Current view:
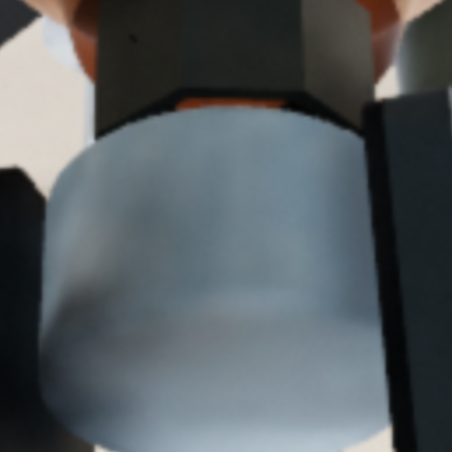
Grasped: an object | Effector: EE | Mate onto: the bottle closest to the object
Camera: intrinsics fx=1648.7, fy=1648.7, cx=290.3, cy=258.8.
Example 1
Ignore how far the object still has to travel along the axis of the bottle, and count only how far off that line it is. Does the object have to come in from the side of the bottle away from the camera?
Yes

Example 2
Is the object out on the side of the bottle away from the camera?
Yes
